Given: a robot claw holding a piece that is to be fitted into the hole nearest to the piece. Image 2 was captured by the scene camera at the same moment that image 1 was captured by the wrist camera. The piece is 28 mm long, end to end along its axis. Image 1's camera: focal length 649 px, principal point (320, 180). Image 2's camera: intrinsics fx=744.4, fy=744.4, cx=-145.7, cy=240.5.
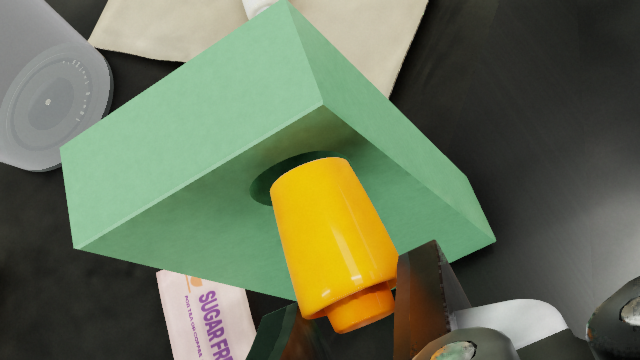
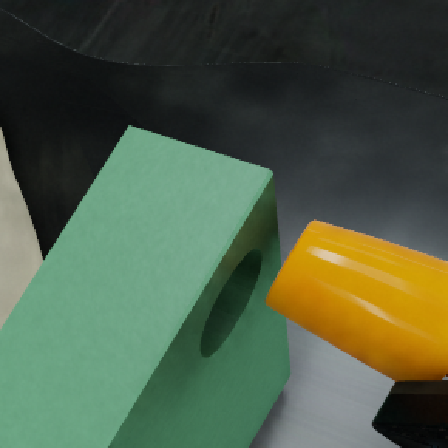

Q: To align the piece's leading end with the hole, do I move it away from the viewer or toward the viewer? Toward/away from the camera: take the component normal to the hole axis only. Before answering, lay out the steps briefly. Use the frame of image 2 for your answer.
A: Image 2: leading end at (287, 261), hole at (231, 304)
Image 1: leading end at (308, 176), hole at (301, 180)
Let g be the gap along the axis, d the offset away from image 2's camera, and s the offset downward in image 2
s ≈ -9.8 mm
In image 2 it looks 4.3 mm out along the axis: 0.98 g + 0.21 d + 0.01 s = 4.3
In image 1 it looks 1.4 mm across the axis (right is positive): 0.65 d - 0.76 s = 1.4
Solving: g = 6.5 mm, d = -9.3 mm
=> Away
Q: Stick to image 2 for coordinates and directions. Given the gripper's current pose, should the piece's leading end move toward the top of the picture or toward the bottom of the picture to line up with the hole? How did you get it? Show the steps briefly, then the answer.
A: Leading end at (287, 261), hole at (231, 304)
Gap along the axis ≈ 6.5 mm
Pushed straight in, it lands at (245, 245)
Its miss has a component of 59.2 px toward the top of the picture
Scale that way ≈ 6.05 px/mm
Offset = 59.2 / 6.05 = 9.8 mm
=> Down
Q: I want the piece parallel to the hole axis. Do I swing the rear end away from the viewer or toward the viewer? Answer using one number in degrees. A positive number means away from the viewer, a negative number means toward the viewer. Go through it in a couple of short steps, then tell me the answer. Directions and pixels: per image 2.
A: If it were straight, the piece would be seen about 79° from end-on
It's seen about 87° from end-on
Its rear end leans 87 - 79 = 8° away from the viewer, so its leading end points toward the viewer
=> -8
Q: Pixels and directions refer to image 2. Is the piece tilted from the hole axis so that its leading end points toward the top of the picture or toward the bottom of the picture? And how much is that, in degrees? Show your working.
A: Leading end at (287, 261)
20 mm back along its center line: (432, 326)
If it were straight, that would be at (436, 319)
The difference has a component of 7.5 px toward the bottom of the picture
At about 7.25 px/mm, that's 7.5 / 7.25 = 1.0 mm
Its rear end leans asin(1.0 / 20) = 3° that way, so its leading end points toward the top of the picture
=> Up, 3°
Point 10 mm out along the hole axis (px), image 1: (315, 223)
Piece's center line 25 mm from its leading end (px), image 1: (360, 308)
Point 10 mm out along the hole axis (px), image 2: (292, 330)
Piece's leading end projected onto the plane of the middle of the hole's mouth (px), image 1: (298, 146)
